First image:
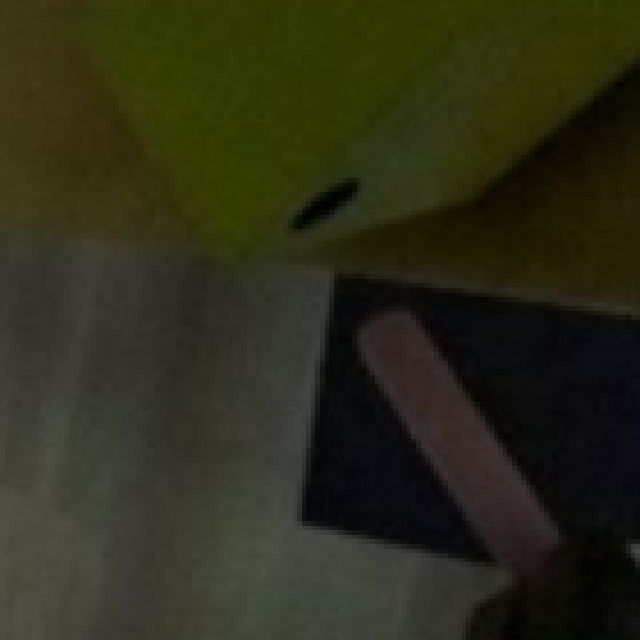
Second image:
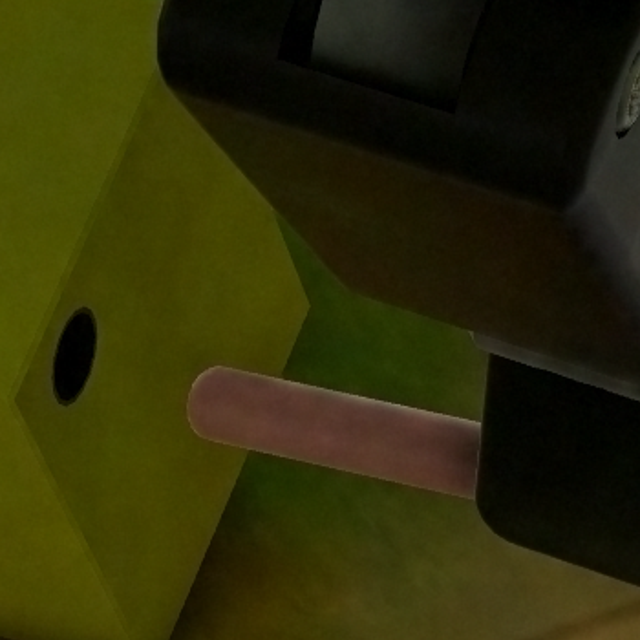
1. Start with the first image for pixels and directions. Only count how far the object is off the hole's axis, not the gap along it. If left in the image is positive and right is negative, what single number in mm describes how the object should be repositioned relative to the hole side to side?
-2.0 mm
